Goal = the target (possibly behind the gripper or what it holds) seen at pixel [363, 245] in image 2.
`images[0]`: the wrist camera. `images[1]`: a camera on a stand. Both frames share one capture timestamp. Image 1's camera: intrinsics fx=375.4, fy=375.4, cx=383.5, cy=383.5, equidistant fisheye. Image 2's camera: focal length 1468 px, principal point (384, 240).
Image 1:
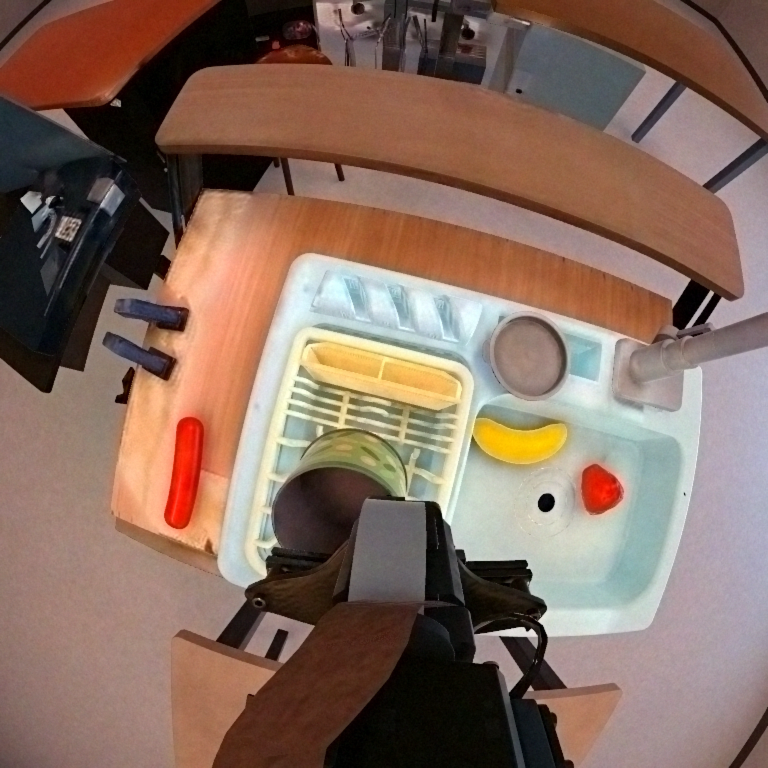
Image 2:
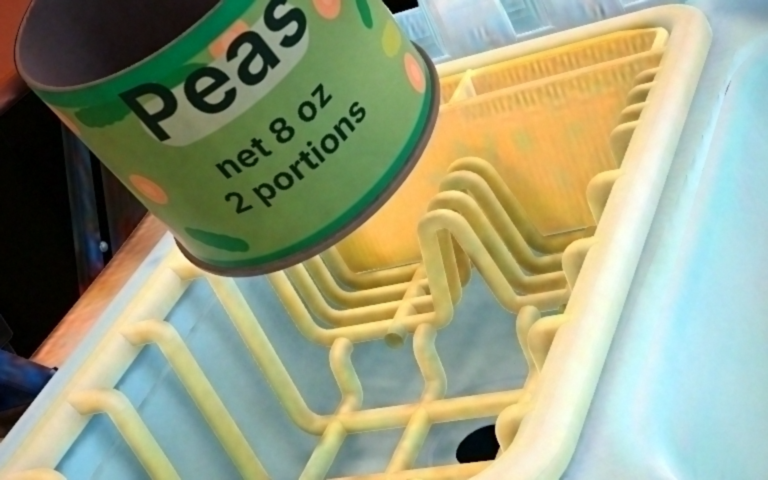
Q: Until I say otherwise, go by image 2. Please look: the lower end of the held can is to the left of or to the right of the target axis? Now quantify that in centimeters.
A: left, 0.20 cm
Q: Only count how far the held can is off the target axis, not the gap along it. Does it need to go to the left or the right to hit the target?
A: right
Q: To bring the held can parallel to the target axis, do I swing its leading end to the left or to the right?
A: left
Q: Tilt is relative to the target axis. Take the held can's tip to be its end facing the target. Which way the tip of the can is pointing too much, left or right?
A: It points too much to the right.
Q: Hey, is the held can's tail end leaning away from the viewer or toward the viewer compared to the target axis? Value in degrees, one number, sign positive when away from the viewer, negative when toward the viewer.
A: -14
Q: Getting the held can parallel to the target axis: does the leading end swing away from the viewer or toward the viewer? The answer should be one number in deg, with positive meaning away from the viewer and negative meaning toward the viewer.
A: -14
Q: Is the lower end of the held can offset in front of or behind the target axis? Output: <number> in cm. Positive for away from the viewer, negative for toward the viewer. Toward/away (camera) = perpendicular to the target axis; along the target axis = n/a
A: 0.00
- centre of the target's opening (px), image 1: (356, 474)
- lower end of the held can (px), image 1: (351, 480)
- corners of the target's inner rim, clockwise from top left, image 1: (303, 334), (467, 373), (411, 603), (250, 564)
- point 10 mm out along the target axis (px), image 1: (355, 476)
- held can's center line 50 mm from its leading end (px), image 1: (338, 522)
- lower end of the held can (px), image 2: (303, 152)
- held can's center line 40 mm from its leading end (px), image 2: (193, 20)
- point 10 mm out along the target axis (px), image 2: (343, 208)
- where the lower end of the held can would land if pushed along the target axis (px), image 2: (355, 250)
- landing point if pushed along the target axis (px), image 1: (353, 475)
